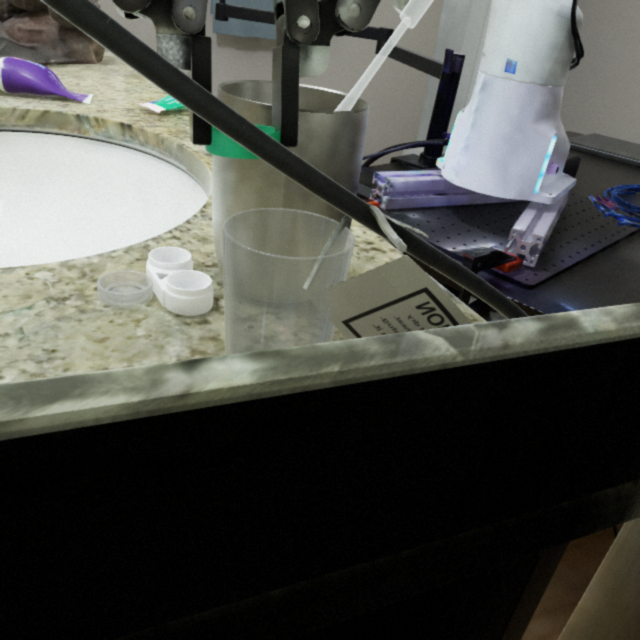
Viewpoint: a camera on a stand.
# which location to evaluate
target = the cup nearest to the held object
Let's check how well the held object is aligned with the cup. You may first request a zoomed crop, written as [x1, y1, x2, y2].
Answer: [100, 20, 410, 330]
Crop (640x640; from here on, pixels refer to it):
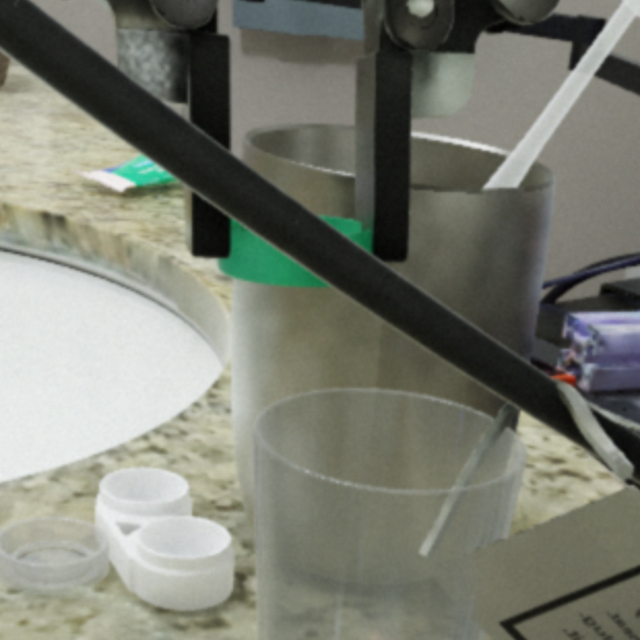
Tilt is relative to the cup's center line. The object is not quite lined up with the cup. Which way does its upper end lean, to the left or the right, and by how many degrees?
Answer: To the left, 3°
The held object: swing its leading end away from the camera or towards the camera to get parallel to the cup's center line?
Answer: away
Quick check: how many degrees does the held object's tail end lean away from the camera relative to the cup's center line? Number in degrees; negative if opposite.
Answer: 5
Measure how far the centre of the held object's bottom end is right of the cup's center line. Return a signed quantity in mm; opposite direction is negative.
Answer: -20.9
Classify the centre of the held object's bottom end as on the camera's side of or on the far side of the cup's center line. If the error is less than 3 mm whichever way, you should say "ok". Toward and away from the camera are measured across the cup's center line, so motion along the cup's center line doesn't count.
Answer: far side
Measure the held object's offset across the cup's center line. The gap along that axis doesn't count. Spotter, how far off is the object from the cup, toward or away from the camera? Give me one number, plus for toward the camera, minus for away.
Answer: -19.8 mm
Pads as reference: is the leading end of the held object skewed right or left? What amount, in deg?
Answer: Unclear from this view: probably between 12 deg left and 36 deg right. A closer look or another angle would help.
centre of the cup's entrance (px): (391, 435)
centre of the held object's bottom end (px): (295, 273)
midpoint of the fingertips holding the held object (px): (295, 259)
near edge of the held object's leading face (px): (291, 287)
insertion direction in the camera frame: [-0.12, 0.86, 0.49]
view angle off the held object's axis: 80 deg
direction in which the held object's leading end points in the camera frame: [-0.06, 0.90, 0.43]
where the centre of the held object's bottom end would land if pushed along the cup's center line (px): (289, 390)
